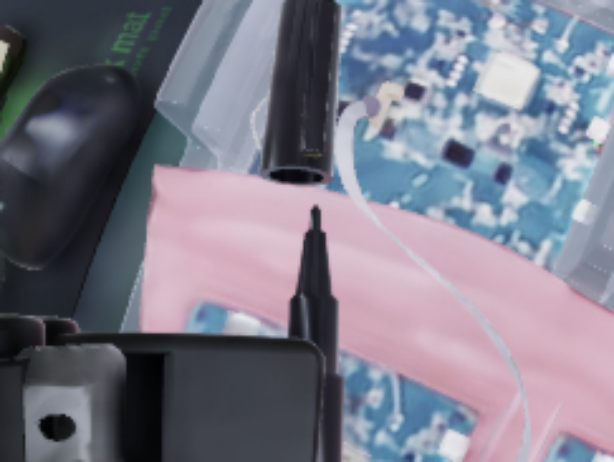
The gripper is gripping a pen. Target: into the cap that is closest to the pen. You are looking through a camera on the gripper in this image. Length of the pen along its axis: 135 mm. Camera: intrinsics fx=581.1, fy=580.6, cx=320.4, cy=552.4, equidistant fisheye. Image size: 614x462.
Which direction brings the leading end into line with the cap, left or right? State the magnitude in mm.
left, 3 mm
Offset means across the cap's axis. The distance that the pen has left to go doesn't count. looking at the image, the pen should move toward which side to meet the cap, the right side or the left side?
the left side
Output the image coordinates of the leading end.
(315, 205)
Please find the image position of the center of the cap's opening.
(296, 176)
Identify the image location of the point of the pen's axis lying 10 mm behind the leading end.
(314, 268)
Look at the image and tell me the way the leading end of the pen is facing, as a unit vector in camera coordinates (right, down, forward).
[0.02, -0.94, -0.34]
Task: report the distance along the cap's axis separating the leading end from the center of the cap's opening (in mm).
4 mm
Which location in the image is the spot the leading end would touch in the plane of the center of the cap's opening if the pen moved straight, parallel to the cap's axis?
(317, 177)
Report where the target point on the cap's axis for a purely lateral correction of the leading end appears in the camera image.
(293, 203)
